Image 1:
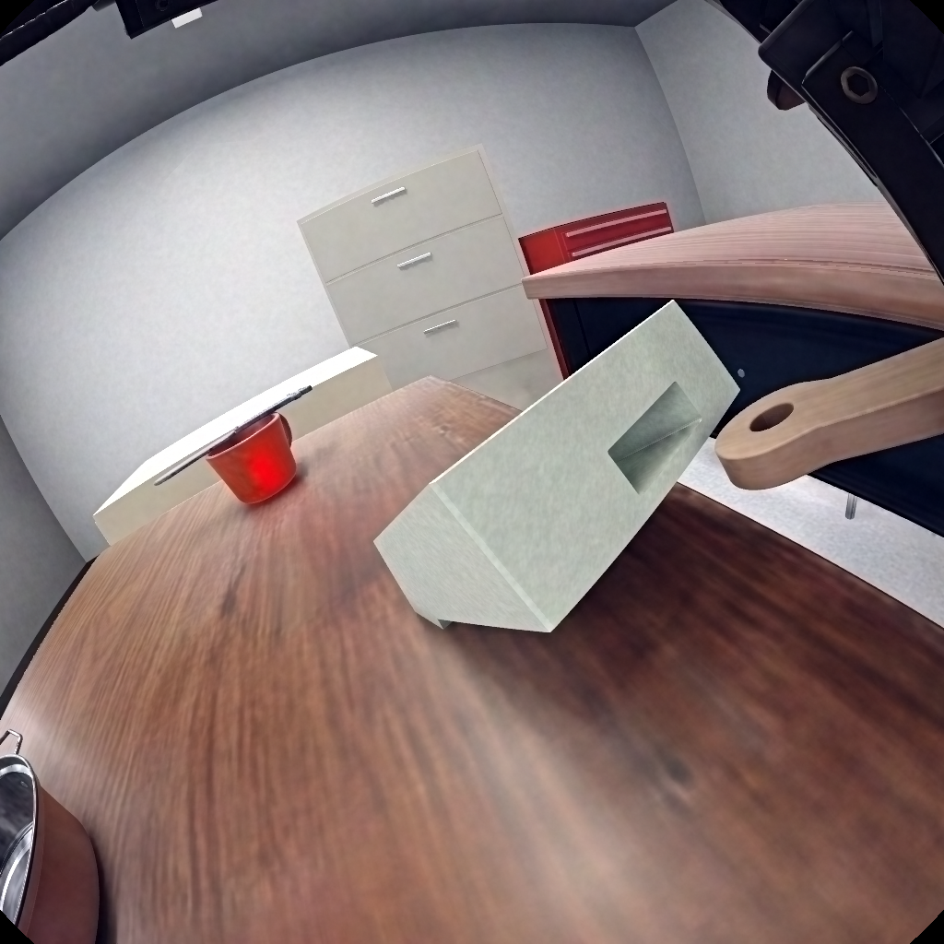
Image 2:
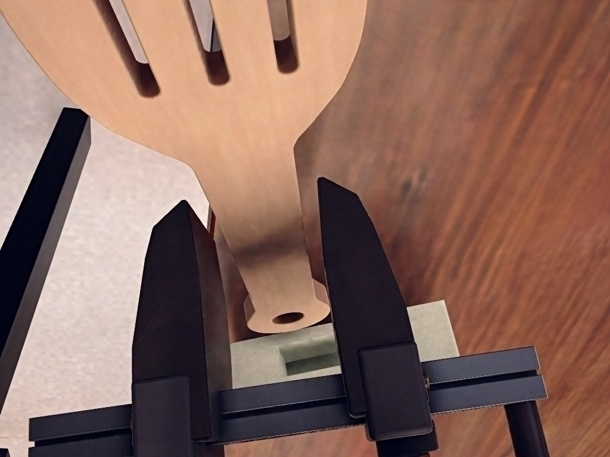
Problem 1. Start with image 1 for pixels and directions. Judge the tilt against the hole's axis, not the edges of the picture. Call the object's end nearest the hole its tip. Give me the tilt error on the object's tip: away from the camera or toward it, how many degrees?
Toward the camera, 2°
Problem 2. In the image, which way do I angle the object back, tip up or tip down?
Tip down
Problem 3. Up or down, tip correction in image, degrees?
Down 6°
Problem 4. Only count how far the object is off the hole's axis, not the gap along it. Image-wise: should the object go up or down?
Up
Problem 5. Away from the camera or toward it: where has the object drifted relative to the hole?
Away from it
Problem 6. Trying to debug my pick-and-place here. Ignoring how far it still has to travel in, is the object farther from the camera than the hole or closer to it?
Farther
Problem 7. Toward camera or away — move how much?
10.5 mm toward the camera.
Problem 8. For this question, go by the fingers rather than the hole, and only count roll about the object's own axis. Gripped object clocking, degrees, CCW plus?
+4°
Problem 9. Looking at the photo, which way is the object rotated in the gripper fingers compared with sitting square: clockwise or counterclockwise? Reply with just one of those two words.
counterclockwise
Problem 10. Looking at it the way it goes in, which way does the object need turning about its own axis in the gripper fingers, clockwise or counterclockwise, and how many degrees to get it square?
4° clockwise
